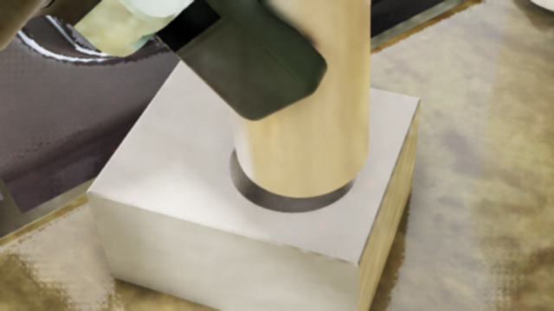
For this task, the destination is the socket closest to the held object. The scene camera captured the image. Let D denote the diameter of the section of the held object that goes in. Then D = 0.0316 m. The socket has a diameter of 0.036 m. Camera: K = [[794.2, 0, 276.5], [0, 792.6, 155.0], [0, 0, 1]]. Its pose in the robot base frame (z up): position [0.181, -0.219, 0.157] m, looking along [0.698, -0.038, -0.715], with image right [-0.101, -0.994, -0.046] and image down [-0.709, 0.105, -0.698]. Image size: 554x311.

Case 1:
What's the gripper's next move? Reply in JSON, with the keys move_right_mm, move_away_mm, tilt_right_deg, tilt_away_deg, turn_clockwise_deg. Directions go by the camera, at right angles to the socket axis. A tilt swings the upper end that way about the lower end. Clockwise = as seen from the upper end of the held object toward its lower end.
{"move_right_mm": -2.3, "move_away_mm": 18.2, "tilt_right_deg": 1, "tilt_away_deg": 5, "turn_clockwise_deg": 0}
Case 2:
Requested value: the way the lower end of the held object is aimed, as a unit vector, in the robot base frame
[0.08, -0.03, -1.00]
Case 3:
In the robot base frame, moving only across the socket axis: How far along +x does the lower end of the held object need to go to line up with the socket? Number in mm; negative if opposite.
18.3
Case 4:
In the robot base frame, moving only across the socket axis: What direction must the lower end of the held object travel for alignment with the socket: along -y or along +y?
+y
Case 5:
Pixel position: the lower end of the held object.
(302, 146)
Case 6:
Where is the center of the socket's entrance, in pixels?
(294, 163)
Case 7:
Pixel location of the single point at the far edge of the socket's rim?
(292, 118)
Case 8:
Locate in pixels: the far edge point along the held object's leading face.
(300, 98)
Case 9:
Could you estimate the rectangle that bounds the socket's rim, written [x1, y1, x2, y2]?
[229, 119, 359, 212]
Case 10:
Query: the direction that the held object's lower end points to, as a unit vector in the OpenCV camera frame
[0.07, 0.63, 0.77]
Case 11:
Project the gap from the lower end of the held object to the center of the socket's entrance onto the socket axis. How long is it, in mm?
24.7 mm
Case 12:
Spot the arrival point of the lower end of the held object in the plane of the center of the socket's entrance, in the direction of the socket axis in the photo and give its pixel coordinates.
(304, 213)
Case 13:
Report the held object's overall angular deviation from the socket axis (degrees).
5 deg
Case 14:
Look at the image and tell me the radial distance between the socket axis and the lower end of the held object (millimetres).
18.3 mm
